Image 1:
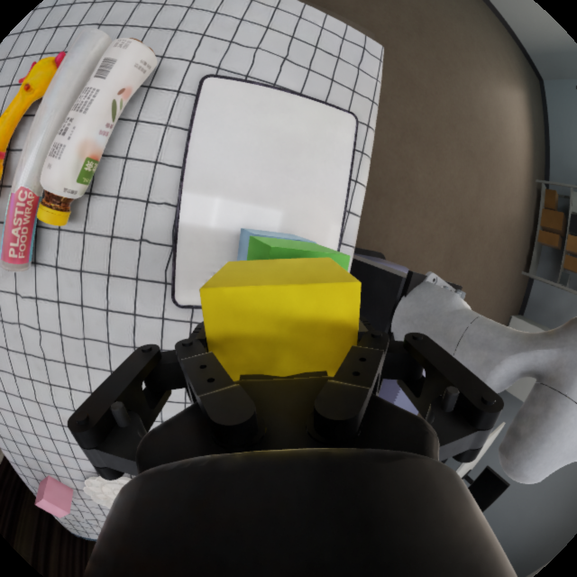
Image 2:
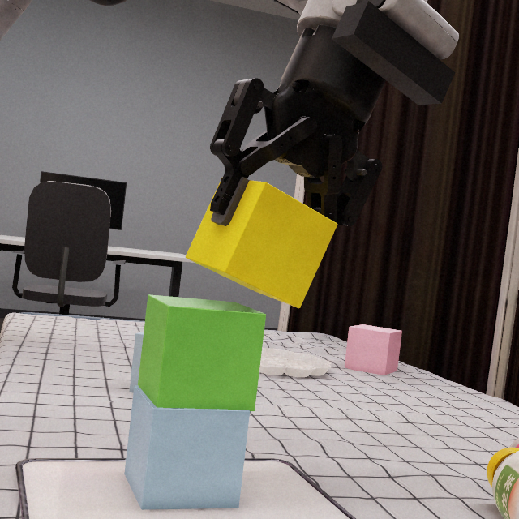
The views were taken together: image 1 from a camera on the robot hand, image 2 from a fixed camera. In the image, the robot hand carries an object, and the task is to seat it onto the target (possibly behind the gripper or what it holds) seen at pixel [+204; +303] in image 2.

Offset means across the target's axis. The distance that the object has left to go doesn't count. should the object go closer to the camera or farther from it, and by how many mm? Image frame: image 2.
closer to the camera, 13.8 mm
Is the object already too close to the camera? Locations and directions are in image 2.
No
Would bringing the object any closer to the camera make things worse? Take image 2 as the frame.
No
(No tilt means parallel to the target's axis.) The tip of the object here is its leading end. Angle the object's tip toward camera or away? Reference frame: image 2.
away
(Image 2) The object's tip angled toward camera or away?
toward
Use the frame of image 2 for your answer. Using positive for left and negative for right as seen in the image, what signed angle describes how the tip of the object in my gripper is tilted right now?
18°
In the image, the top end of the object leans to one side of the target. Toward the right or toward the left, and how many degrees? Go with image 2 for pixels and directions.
Toward the right, 18°
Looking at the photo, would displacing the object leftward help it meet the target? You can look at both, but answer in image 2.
Yes
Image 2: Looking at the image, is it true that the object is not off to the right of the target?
No
